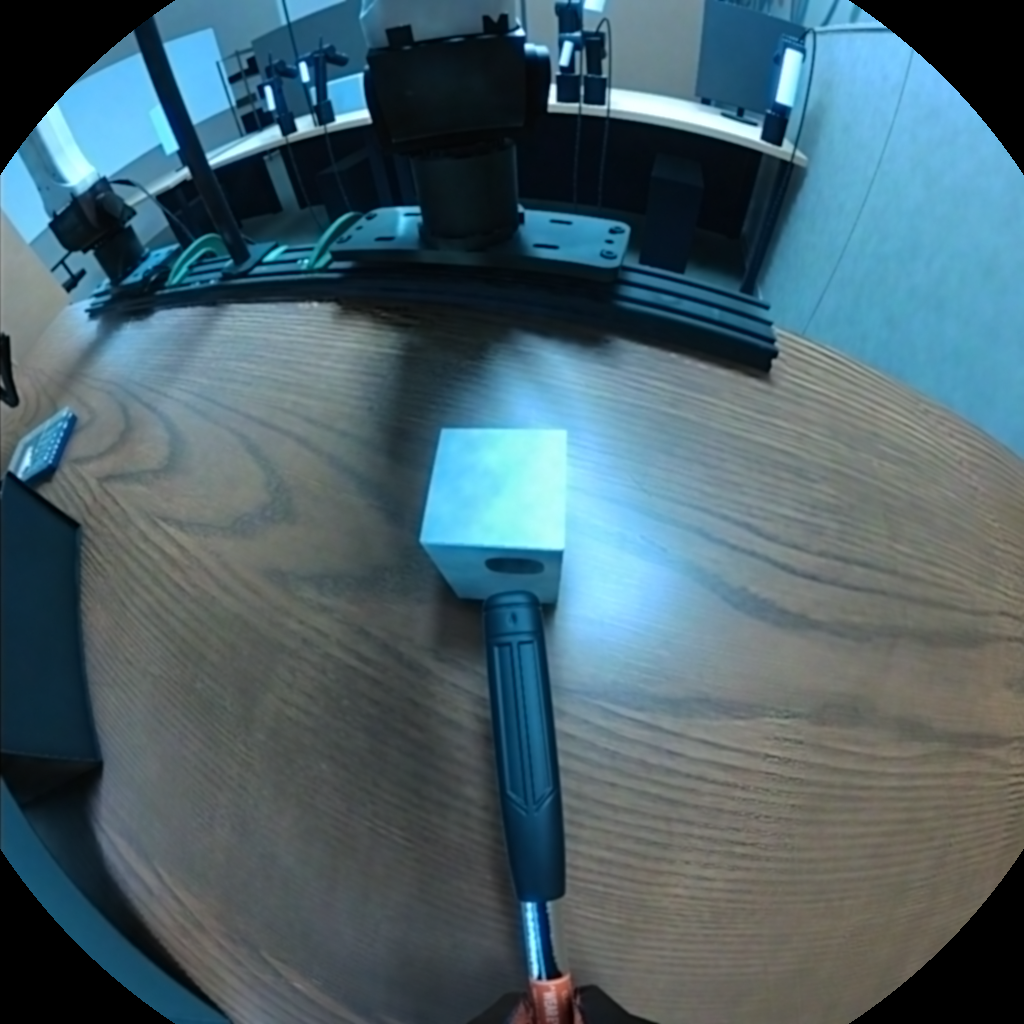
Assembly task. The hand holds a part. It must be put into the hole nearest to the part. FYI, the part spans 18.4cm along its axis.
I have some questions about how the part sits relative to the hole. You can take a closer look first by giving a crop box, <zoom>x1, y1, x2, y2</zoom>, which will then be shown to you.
<zoom>270, 490, 640, 860</zoom>
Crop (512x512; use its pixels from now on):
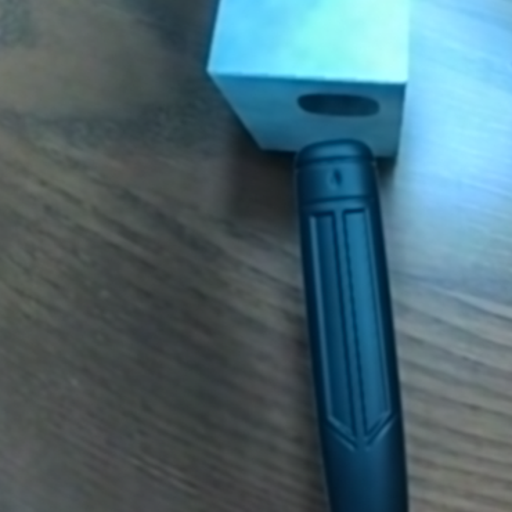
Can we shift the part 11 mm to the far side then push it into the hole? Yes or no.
No. Swing the part's back end 9° left and 7° to the far side, pivoting on its leading end. Then make that move, and guide it straight in.
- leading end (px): x=333, y=144
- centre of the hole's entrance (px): x=338, y=105
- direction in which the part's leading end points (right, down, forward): [-0.09, -0.83, 0.55]
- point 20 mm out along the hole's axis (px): x=331, y=193
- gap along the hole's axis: 12 mm
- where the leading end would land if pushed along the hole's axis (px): x=337, y=87
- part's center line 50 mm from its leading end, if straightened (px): x=311, y=397
